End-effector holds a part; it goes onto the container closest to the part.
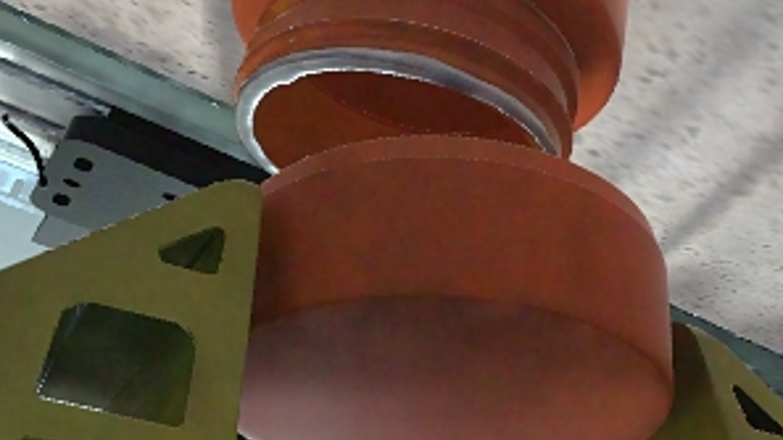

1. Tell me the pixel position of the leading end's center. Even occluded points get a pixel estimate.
(445, 262)

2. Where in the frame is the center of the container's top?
(395, 158)

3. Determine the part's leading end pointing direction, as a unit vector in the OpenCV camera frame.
[0.03, -0.80, 0.60]

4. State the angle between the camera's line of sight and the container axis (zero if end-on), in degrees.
61 deg

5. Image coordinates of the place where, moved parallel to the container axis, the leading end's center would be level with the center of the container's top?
(463, 174)

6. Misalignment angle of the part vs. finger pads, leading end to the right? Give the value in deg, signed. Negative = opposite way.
-1

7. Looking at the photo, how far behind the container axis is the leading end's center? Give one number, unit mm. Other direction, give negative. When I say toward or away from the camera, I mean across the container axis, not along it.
0

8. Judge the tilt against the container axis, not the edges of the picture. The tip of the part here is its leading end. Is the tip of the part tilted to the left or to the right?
The tip is tilted to the left.

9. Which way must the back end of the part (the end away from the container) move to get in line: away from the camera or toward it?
Away from the camera

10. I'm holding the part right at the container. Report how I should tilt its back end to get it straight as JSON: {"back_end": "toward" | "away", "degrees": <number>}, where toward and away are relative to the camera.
{"back_end": "away", "degrees": 7}
